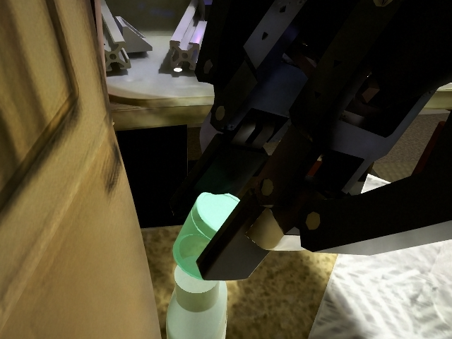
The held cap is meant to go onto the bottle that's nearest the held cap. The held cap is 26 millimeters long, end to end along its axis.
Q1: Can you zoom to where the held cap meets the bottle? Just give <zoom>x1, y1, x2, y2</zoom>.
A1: <zoom>110, 170, 250, 310</zoom>
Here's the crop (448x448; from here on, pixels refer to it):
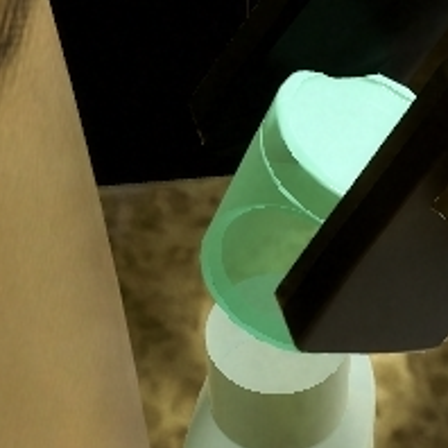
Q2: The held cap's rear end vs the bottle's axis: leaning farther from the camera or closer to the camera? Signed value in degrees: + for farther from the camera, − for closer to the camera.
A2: 3
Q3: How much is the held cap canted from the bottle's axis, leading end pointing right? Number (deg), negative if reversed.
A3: -21
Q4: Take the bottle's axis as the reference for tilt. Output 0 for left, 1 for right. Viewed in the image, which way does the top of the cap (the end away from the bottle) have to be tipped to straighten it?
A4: 0
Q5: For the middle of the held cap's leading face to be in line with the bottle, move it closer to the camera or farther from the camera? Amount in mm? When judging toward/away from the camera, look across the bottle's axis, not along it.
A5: Closer, 4.3 mm
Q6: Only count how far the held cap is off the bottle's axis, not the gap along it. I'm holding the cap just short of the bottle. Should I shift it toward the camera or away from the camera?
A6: I should shift it toward the camera.
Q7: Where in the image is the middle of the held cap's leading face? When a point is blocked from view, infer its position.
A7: (287, 277)
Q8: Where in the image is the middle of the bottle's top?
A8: (278, 331)
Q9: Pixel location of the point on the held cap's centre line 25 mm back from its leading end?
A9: (369, 136)
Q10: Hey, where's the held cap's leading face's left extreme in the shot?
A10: (198, 255)
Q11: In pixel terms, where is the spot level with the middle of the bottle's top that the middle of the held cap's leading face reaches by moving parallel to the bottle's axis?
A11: (287, 302)
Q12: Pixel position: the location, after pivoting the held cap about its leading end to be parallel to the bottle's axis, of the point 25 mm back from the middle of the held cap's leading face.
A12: (288, 133)
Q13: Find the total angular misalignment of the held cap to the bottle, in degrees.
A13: 21°
